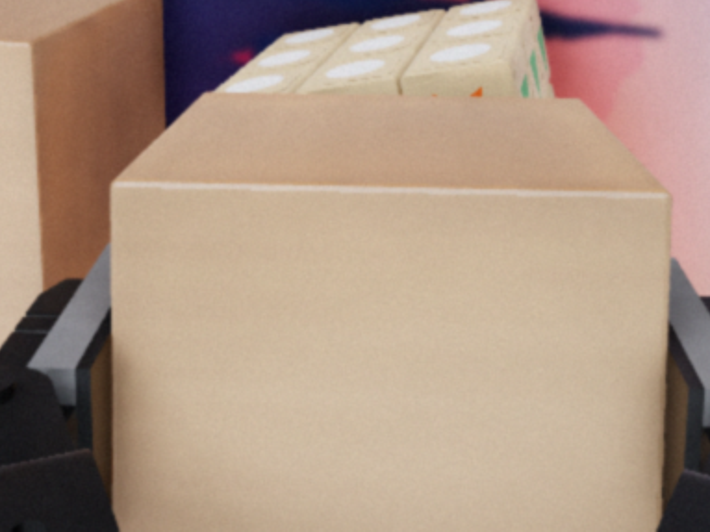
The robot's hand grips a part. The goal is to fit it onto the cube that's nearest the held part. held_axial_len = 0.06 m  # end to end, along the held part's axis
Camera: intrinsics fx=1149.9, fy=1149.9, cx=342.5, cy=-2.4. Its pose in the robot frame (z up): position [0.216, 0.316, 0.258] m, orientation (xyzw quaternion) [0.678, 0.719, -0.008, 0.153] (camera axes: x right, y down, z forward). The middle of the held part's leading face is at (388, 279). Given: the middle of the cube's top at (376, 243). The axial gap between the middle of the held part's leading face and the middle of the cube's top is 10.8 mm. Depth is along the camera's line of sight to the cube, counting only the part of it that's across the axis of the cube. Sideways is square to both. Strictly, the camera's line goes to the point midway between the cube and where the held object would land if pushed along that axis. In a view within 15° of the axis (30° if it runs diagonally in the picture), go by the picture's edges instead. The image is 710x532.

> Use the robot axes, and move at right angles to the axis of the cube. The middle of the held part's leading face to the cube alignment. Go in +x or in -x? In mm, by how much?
-x, 1 mm
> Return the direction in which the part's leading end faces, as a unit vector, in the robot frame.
[0.13, -0.18, -0.97]
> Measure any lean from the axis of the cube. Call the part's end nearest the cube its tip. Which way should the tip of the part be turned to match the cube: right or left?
Right
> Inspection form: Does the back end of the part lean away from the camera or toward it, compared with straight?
The back end leans 11° toward the camera.
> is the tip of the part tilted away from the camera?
yes
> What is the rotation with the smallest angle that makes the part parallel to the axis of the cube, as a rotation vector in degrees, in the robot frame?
[10, 8, 0]
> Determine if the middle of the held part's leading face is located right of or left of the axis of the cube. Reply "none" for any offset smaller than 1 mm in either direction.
Right
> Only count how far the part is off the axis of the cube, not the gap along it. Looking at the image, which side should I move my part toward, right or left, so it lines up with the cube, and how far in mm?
Left, 4 mm
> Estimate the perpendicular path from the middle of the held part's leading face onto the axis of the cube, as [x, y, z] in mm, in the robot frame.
[-1.0, -4.2, 0.0]
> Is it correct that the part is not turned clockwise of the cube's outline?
No
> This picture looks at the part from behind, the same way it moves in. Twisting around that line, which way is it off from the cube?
Clockwise.
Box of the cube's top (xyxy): [186, 59, 573, 406]
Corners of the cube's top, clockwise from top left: (186, 109), (509, 59), (573, 382), (258, 406)
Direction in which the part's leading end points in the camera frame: [0.05, -0.08, 1.00]
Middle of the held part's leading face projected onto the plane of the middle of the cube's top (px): (400, 252)
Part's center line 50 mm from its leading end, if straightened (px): (306, 462)
